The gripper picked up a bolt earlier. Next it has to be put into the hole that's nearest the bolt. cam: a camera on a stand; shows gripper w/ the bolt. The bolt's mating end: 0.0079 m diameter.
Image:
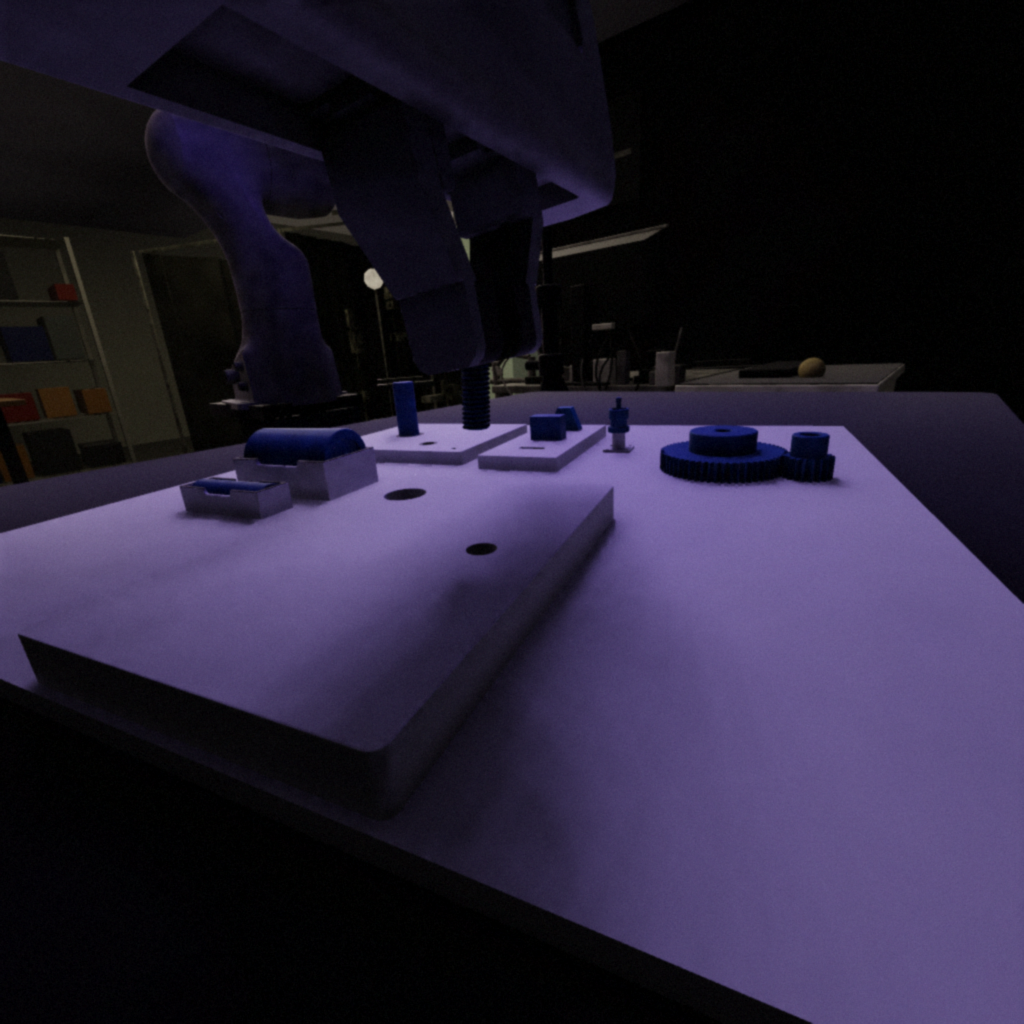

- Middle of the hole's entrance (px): [481, 548]
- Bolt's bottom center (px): [476, 427]
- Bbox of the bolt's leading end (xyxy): [462, 424, 490, 430]
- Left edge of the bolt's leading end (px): [462, 427]
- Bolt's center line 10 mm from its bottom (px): [475, 391]
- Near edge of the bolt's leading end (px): [476, 430]
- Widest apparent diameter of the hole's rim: 31 px
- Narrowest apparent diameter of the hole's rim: 11 px
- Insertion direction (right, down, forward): [0.06, 0.95, 0.31]
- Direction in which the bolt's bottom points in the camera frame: [-0.01, 0.93, 0.37]
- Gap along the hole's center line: 34 mm
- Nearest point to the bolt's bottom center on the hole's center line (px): [471, 431]
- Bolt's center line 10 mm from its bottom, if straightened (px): [473, 391]
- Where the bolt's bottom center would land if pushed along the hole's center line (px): [485, 539]
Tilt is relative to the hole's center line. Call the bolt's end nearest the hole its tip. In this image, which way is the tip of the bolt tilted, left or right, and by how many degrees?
Left, 4 degrees
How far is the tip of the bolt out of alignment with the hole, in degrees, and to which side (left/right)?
4 degrees, left
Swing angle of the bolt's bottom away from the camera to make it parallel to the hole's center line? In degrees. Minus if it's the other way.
-4
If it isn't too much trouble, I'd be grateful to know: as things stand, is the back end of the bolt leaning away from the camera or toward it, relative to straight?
Toward
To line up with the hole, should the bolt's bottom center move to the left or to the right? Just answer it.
Left
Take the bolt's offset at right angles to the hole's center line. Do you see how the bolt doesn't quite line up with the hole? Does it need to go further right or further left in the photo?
It needs to go further left.
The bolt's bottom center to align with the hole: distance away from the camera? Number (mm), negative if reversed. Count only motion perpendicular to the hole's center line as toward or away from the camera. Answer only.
-7
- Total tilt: 5°
